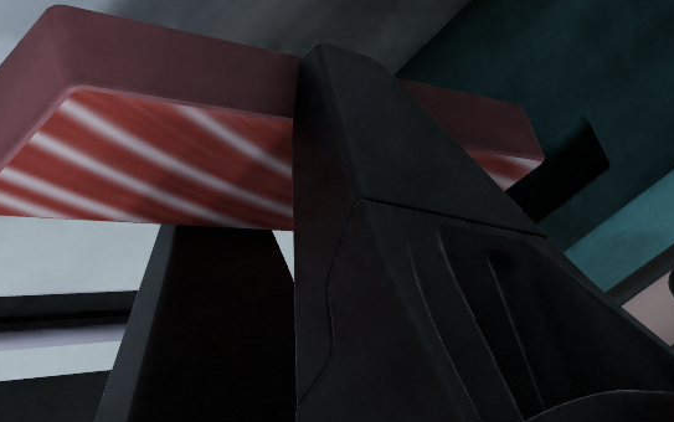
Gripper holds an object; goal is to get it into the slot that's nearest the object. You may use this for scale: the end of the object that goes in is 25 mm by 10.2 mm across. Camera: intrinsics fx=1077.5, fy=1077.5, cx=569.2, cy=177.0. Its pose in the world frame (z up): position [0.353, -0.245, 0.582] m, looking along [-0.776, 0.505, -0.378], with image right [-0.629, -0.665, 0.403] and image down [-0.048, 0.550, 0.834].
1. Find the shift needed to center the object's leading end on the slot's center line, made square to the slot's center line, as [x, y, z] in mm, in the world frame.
[0.1, 3.0, -2.4]
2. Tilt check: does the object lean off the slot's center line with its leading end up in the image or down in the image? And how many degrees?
down, 1°
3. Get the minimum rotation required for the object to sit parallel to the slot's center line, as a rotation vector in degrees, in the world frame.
[0, 0, 1]
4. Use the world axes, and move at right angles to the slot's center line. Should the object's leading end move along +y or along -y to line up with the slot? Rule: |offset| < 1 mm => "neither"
+y
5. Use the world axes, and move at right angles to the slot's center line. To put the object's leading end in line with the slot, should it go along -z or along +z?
-z
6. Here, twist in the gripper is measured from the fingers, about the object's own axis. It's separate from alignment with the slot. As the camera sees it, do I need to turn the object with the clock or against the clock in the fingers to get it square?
against
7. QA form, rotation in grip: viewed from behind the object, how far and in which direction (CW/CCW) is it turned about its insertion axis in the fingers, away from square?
3° CW
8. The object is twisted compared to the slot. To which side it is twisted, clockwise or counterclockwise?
Clockwise
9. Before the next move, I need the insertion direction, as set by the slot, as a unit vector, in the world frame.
[-1.00, 0.04, 0.00]
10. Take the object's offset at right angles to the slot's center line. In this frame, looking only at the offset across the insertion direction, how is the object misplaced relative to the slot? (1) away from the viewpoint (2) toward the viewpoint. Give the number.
2
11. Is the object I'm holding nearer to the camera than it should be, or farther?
It's nearer than it should be.
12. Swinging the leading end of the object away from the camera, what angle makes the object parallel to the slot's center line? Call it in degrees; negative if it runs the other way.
-1
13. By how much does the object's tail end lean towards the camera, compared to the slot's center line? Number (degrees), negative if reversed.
1
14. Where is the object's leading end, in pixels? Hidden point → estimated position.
[482, 174]
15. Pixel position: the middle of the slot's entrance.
[546, 180]
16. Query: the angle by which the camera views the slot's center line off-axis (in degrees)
39°
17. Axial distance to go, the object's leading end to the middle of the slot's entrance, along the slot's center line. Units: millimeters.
21.2 mm
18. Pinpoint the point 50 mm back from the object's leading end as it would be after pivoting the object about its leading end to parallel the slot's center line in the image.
[206, 144]
